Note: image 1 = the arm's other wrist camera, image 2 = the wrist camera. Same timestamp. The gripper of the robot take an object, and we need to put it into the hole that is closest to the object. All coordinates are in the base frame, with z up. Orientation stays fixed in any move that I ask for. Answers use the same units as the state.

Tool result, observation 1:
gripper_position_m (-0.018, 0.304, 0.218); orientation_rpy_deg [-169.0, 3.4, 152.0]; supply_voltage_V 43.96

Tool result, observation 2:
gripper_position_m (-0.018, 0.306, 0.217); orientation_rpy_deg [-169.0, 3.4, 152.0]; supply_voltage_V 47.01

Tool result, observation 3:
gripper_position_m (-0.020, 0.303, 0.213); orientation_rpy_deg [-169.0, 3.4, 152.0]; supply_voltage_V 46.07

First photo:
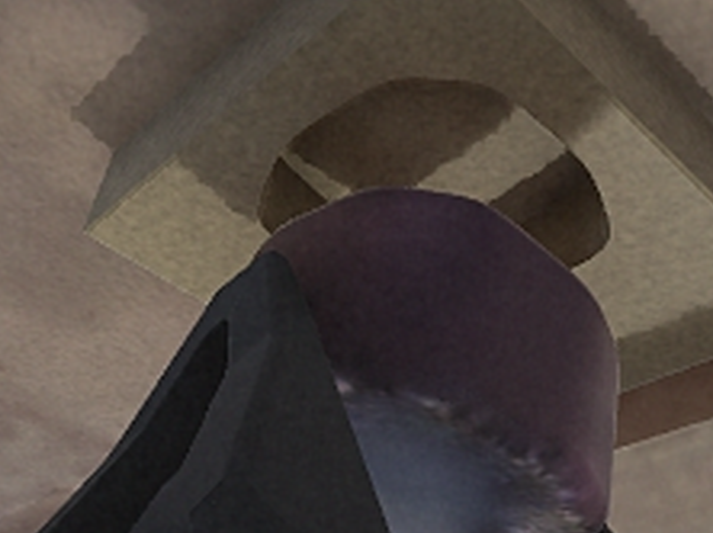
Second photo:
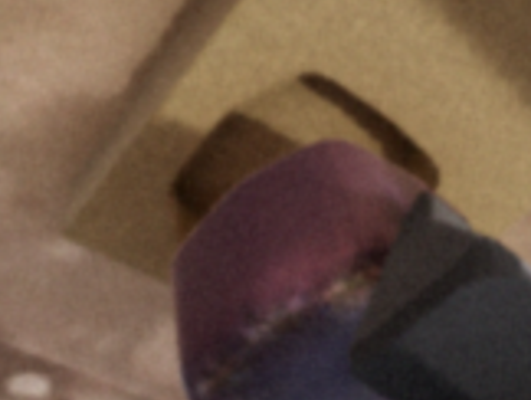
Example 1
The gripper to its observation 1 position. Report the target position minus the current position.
(0.002, 0.001, 0.005)
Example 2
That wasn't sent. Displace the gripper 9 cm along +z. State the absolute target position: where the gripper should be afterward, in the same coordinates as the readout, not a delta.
(-0.020, 0.303, 0.303)
